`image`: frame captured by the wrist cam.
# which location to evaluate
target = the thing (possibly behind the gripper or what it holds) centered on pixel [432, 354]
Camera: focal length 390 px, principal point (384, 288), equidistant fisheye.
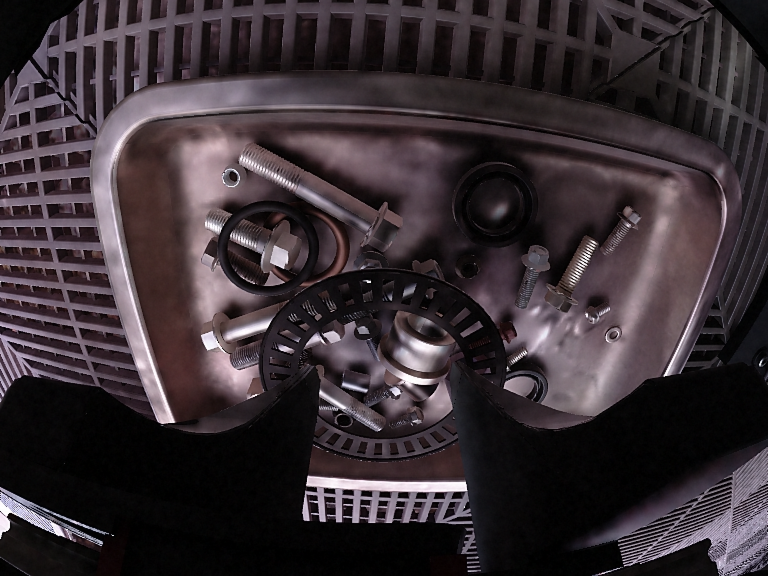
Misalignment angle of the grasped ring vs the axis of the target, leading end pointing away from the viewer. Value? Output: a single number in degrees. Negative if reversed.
1
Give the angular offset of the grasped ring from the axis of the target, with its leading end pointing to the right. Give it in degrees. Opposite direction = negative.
0
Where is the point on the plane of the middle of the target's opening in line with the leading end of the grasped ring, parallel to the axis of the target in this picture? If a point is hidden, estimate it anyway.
(382, 374)
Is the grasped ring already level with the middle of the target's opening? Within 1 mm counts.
no
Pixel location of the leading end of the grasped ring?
(382, 381)
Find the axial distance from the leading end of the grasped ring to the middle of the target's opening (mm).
4.2
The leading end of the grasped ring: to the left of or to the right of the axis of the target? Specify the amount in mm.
19.5 mm left
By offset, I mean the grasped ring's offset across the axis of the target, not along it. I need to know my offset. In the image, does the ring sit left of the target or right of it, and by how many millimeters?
Left of it, 19.5 mm
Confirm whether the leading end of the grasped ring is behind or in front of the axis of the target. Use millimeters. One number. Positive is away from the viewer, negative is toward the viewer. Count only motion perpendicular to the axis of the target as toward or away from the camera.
8.1
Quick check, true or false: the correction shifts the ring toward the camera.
True
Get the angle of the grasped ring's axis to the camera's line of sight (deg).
40
